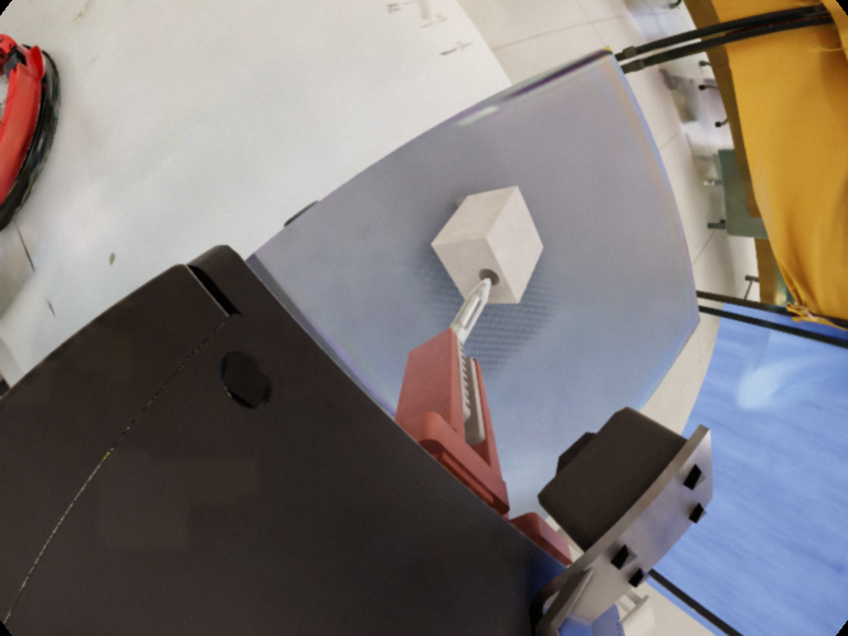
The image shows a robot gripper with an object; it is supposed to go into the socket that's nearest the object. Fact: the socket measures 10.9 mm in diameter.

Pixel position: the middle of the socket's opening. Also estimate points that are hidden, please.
[489, 277]
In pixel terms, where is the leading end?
[488, 278]
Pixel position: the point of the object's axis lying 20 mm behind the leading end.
[472, 307]
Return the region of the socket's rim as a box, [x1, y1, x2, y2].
[478, 268, 499, 285]
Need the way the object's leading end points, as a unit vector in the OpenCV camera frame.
[0.46, -0.67, 0.58]
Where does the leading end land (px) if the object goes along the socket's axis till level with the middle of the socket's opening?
[493, 270]
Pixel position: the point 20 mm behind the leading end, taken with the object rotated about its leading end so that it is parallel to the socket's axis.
[471, 310]
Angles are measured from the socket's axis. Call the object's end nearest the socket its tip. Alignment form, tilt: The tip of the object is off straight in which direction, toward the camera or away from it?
The tip is off straight by 6° away from the camera.
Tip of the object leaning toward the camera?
No
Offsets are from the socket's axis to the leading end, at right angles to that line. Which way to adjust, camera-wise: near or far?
Far.
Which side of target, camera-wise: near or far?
Near.
